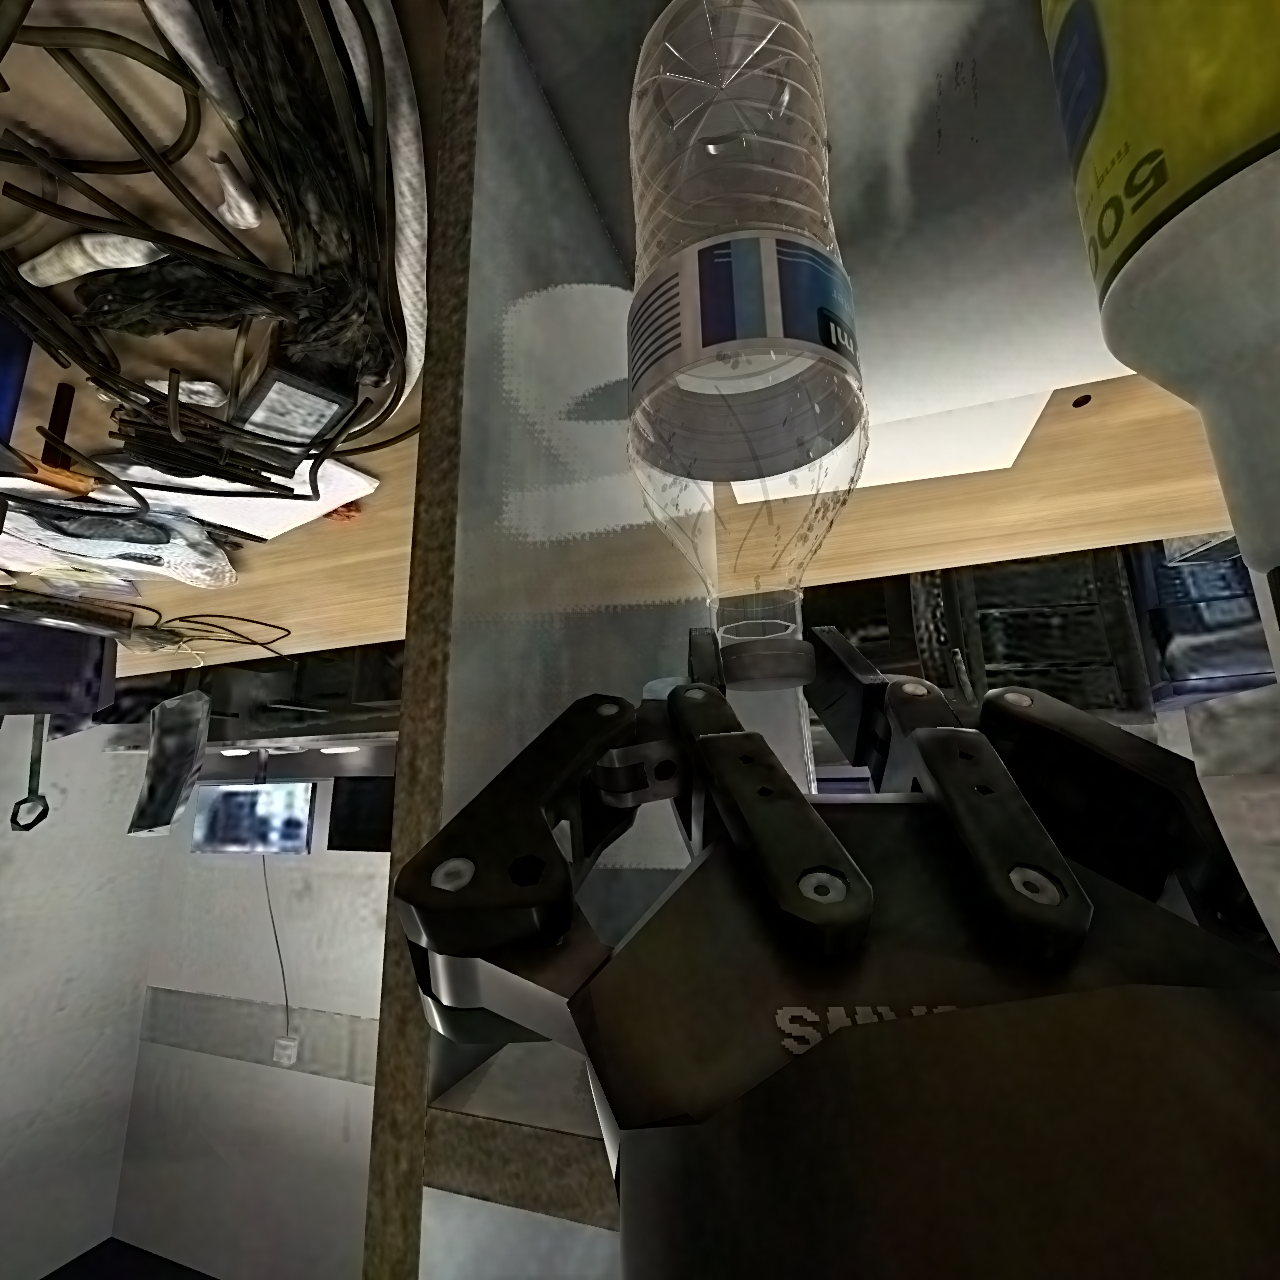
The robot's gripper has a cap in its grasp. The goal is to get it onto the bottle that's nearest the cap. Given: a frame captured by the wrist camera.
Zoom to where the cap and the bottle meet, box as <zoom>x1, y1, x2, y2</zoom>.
<zoom>690, 580, 860, 750</zoom>
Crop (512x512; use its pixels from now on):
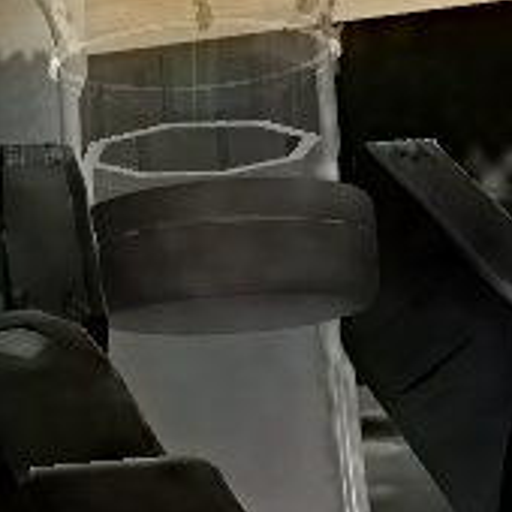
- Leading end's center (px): (221, 210)
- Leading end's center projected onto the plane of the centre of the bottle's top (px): (218, 164)
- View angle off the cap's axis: 77.9 degrees
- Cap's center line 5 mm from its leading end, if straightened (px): (225, 265)
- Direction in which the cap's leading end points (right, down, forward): [-0.03, -0.97, 0.24]
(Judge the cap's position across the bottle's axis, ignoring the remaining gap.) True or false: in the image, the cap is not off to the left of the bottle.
True
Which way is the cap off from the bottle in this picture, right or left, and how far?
Right, 1.7 mm
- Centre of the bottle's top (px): (198, 150)
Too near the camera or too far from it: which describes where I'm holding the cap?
Too far from it.
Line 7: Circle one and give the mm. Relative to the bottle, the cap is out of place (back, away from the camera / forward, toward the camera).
Back, away from the camera, 6.1 mm
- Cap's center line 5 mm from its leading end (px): (226, 265)
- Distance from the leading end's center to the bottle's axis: 6.3 mm
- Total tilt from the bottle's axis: 1.1 degrees
